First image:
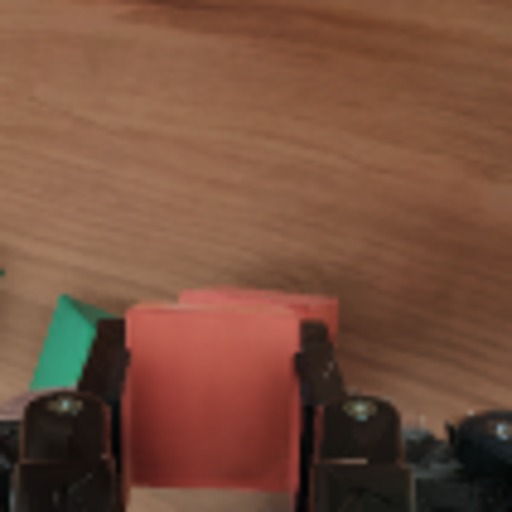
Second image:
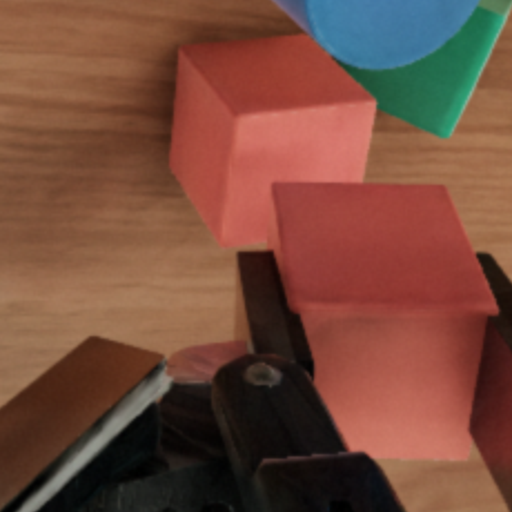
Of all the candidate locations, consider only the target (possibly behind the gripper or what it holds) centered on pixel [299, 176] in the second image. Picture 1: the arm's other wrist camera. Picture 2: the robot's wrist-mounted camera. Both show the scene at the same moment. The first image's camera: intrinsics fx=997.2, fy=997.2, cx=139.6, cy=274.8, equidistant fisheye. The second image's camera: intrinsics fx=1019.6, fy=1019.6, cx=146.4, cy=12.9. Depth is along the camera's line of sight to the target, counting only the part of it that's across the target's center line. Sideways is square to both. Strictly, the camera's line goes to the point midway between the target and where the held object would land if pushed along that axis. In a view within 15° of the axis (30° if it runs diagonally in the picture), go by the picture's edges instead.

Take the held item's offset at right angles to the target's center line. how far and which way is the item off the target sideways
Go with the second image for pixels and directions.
1.6 mm left
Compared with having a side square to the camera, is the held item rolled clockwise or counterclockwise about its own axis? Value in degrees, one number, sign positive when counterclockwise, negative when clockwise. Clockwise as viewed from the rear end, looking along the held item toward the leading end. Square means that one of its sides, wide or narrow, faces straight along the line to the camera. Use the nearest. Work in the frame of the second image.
-16.4
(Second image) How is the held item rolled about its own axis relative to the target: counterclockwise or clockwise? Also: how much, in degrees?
3.5° counterclockwise
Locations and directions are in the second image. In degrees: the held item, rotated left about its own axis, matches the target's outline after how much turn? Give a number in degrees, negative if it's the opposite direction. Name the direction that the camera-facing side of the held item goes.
-3.5
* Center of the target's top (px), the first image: (237, 366)
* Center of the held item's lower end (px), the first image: (211, 380)
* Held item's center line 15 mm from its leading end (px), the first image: (211, 391)
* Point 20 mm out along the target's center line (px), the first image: (207, 378)
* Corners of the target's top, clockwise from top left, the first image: (179, 290), (311, 305), (296, 444), (167, 424)
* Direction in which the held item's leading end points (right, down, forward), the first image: [0.06, -0.03, 1.00]
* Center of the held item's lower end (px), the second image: (350, 253)
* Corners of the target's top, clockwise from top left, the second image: (235, 115), (380, 99), (356, 230), (220, 252)
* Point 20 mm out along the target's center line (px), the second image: (351, 239)
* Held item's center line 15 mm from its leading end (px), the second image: (365, 315)
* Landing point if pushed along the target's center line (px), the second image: (290, 178)
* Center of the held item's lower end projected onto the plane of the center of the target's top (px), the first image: (246, 366)
